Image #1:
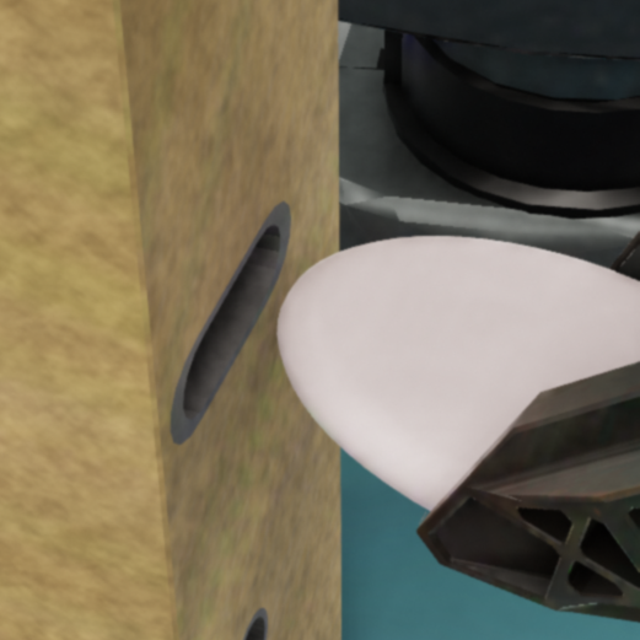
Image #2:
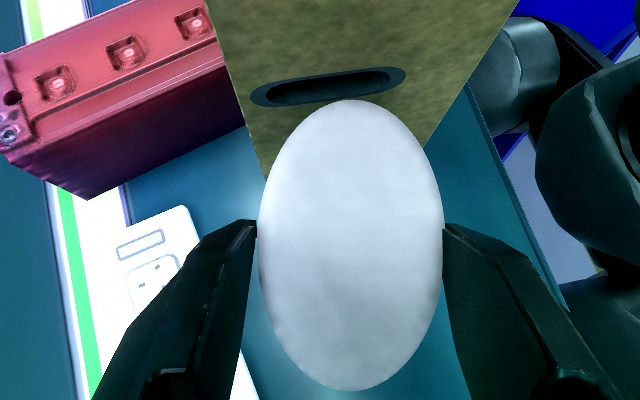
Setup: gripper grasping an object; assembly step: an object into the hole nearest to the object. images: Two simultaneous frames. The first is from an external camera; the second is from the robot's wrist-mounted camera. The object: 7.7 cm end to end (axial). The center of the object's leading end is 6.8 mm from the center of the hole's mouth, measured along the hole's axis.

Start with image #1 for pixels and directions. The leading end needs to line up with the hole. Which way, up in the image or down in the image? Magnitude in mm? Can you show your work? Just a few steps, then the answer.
Leading end at (294, 285), hole at (233, 319)
Gap along the axis ≈ 6.8 mm
Pushed straight in, it lands at (248, 276)
Its miss has a component of 45.6 px up in the image
Scale that way ≈ 7.27 px/mm
Offset = 45.6 / 7.27 = 6.3 mm
Answer: 6.3 mm down
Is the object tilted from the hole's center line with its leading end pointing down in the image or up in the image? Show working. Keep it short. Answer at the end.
Leading end at (294, 285)
30 mm back along its center line: (492, 372)
If it were straight, that would be at (510, 328)
The difference has a component of 47.0 px down in the image
At about 7.64 px/mm, that's 47.0 / 7.64 = 6.2 mm
Its back end leans asin(6.2 / 30) = 12° that way, so its leading end points up in the image
Answer: up
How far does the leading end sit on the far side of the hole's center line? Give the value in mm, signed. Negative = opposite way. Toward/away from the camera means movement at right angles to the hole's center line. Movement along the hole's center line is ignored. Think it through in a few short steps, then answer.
Image #1: leading end at (294, 285), hole at (233, 319)
Image #2: leading end at (353, 100), hole at (328, 88)
Let g be the gap along the axis, d the offset away from image #1's camera, and s the offset downward in image #1
s ≈ -6.3 mm
In image #1 it looks 7.2 mm out along the axis: 0.95 g + 0.3 d = 7.2
In image #2 it looks 6.4 mm across the axis (right is positive): 0.64 d - 0.77 s = 6.4
Solving: g = 6.8 mm, d = 2.4 mm
Answer: +2.4
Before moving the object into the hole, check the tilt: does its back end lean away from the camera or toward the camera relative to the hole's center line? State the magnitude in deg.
4° toward
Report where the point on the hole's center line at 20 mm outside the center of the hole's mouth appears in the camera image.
(373, 348)
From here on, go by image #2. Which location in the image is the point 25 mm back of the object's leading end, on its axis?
(352, 186)
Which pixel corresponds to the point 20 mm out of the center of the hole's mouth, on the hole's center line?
(340, 150)
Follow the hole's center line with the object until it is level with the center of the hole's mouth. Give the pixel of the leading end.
(349, 79)
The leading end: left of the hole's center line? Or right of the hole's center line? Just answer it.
right
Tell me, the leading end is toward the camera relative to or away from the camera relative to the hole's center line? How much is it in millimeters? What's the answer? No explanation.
1.9 mm toward
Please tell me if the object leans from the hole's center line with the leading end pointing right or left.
right
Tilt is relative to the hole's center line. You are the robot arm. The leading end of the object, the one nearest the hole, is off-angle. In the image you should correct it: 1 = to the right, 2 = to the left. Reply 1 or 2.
2
